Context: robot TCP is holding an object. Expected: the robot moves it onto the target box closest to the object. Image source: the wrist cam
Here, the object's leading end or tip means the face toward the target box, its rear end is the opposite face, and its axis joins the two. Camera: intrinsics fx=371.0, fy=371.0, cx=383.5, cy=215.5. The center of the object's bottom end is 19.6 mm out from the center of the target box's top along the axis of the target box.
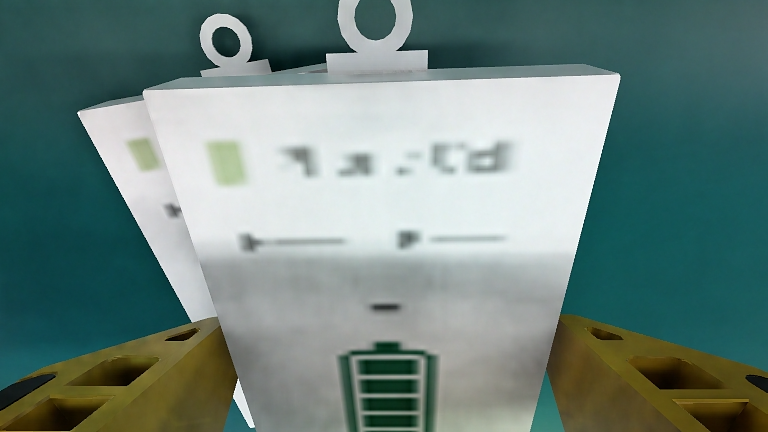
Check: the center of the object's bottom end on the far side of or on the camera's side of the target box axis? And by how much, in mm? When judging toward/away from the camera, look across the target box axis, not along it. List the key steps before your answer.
Leading end at [388, 324], target box at [299, 293]
Gap along the axis ≈ 19.6 mm
Pushed straight on, it lands at [385, 279]
Its miss has a component of 20.7 px towards the camera
Scale that way ≈ 2.43 px/mm
Offset = 20.7 / 2.43 = 8.5 mm
=> camera's side, 8.5 mm
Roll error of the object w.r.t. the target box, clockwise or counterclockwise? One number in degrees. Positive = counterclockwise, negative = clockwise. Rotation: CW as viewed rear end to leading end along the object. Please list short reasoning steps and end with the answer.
Across its leading end, its midline runs from [249, 325] to [531, 323]
Matched to the target box, that would run from [254, 337] to [533, 310]
So it's rolled about 7° clockwise
=> -7
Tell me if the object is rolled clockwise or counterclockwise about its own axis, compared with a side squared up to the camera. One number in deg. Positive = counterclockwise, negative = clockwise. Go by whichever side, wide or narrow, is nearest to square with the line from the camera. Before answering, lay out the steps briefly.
Across its leading end, its midline runs from [249, 325] to [531, 323]
Square to the camera, that would run from [248, 320] to [530, 327]
So it's rolled about 2° counterclockwise
=> 2
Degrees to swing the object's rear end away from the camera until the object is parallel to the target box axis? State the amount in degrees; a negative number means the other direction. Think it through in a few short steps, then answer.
If it were straight, the object would be seen about 45° from end-on
It's seen about 45° from end-on
Its rear end leans 45 - 45 = 0°
=> 0
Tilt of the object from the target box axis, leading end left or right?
right
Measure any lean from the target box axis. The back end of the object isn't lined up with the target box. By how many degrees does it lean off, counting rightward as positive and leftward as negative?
-3°
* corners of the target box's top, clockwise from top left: [72, 110], [386, 55], [436, 404], [249, 429]
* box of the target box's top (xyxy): [72, 55, 436, 429]
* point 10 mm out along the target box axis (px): [293, 315]
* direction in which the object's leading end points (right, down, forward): [0.02, -0.48, 0.88]
